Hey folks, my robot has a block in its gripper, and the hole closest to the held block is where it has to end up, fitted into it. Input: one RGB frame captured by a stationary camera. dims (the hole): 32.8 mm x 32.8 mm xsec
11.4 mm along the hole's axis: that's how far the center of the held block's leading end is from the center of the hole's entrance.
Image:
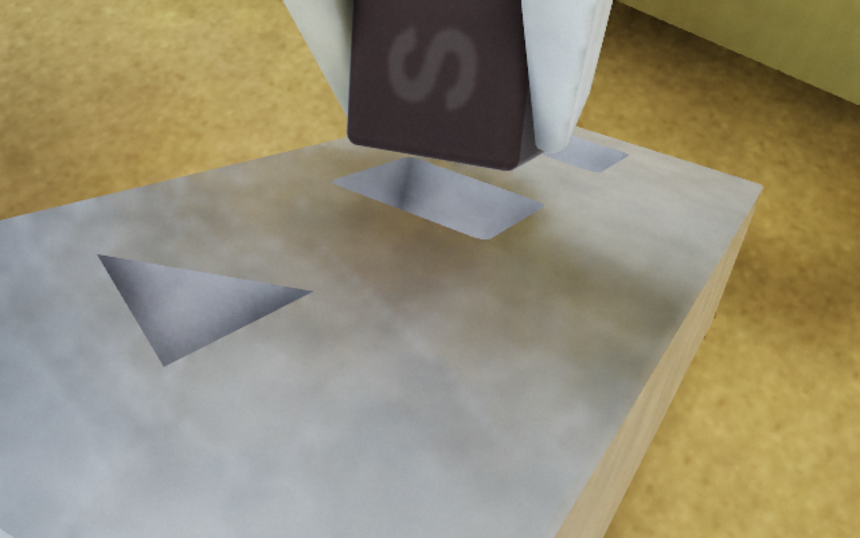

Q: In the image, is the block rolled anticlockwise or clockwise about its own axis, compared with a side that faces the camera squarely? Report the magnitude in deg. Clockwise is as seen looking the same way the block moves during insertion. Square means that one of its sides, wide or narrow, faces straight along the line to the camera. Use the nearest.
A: 21 degrees clockwise
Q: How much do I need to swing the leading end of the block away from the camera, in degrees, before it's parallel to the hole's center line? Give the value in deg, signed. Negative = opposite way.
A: 3
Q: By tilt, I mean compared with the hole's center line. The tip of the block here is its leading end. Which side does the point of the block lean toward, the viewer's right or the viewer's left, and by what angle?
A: The viewer's right, 8°
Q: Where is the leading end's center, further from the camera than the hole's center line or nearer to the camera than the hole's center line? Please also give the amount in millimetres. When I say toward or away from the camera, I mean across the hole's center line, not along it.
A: 5.5 mm nearer
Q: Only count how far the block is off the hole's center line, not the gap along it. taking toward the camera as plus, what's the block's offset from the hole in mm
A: +5.5 mm
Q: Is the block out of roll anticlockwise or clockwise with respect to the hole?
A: Anticlockwise
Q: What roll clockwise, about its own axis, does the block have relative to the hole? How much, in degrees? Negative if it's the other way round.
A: -3
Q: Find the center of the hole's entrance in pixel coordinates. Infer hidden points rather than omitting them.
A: (443, 193)
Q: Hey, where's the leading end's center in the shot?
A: (459, 145)
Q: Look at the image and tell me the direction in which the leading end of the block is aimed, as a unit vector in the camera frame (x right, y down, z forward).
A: [-0.08, 0.94, 0.33]
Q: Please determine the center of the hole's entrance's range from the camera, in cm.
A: 16.7 cm
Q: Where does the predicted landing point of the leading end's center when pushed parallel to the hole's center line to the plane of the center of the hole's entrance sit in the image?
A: (445, 203)
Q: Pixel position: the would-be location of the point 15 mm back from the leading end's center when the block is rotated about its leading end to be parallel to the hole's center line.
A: (478, 64)
